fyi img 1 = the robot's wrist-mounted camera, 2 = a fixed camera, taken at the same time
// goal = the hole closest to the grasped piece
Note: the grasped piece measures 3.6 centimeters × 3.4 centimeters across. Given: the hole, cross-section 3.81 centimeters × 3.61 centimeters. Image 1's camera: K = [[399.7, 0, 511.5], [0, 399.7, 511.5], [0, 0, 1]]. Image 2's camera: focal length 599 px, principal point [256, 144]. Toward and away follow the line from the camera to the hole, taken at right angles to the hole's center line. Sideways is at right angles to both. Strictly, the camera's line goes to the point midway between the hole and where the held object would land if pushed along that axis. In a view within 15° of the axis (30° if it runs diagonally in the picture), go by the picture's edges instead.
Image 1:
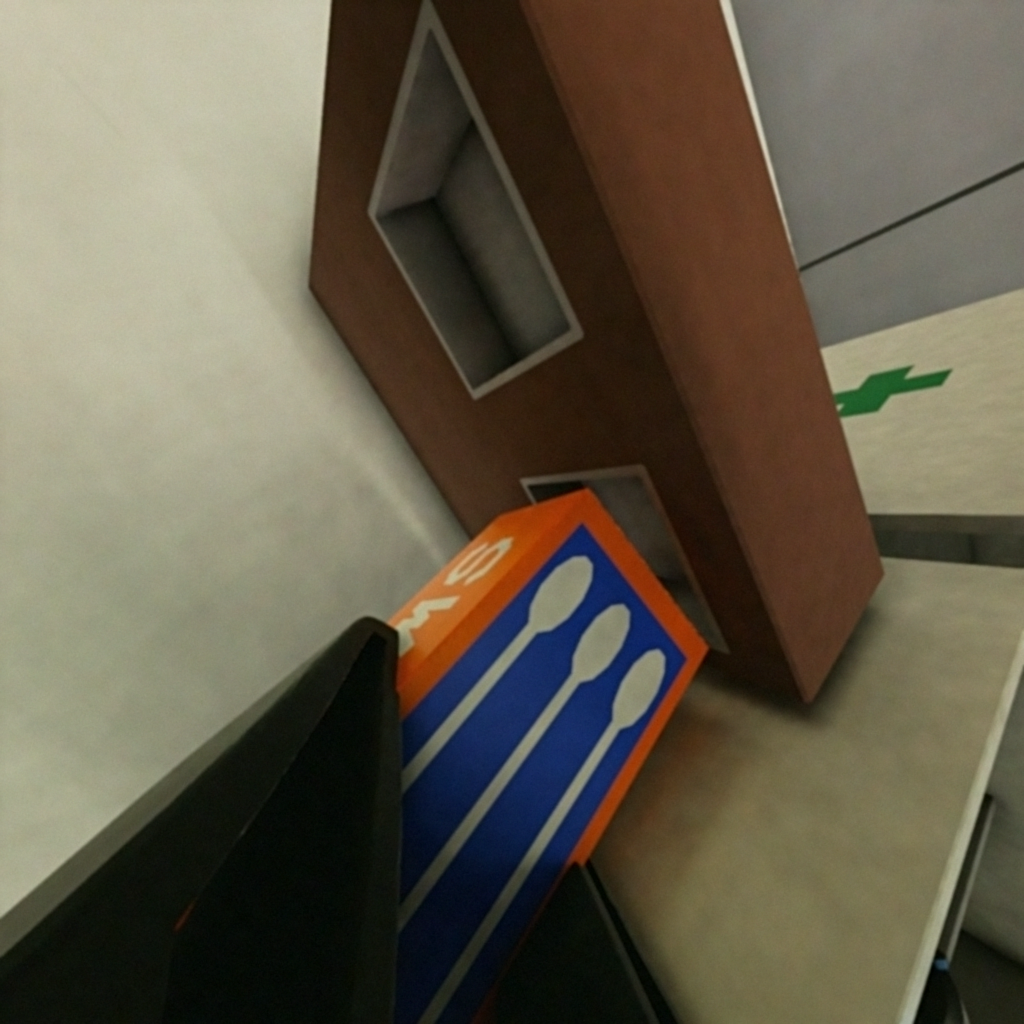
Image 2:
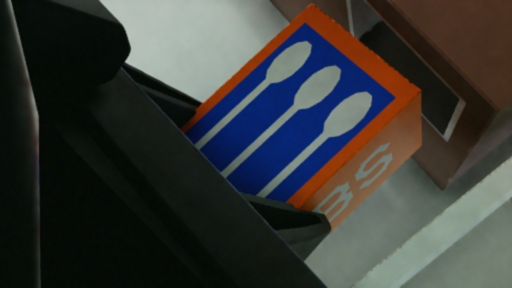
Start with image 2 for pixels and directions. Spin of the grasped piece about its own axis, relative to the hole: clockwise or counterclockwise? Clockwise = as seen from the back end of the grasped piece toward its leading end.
counterclockwise

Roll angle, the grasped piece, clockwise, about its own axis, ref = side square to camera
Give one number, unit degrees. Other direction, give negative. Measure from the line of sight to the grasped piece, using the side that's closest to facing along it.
-23

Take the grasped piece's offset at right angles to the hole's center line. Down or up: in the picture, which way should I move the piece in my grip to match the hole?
down

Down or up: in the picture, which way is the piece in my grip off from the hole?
up

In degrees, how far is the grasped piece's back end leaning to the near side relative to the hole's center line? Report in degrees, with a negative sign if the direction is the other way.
4

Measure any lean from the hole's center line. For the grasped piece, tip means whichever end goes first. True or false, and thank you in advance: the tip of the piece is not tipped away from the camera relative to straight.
False

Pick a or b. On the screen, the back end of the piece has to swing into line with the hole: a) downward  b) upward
b

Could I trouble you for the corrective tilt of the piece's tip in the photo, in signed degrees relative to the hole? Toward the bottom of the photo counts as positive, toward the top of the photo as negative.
+4°

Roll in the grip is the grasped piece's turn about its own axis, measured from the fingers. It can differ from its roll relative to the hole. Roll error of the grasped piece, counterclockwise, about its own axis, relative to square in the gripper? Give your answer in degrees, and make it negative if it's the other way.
1

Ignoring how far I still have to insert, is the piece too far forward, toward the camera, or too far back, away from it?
It's too far forward.

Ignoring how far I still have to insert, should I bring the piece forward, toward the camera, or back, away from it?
I should bring it back.
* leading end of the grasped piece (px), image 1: [590, 572]
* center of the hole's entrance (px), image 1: [611, 555]
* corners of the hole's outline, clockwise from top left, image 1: [526, 485], [639, 474], [719, 645], [593, 604]
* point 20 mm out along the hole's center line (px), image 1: [547, 616]
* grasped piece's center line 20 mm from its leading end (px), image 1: [526, 648]
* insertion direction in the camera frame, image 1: [0.73, -0.56, 0.39]
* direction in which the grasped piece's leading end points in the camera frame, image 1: [0.65, -0.63, 0.42]
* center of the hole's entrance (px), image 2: [399, 66]
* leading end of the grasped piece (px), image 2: [369, 76]
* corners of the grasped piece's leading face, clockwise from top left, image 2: [311, 1], [422, 90], [422, 144], [331, 66]
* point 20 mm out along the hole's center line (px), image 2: [339, 115]
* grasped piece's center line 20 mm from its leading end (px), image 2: [313, 129]
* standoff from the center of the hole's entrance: 8 mm
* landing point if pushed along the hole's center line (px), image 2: [394, 57]
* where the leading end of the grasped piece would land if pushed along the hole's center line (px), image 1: [614, 548]

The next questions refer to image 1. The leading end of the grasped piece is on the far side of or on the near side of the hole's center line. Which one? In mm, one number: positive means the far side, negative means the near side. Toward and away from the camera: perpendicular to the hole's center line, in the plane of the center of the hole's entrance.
-3

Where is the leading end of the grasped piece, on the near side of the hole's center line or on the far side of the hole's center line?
near side
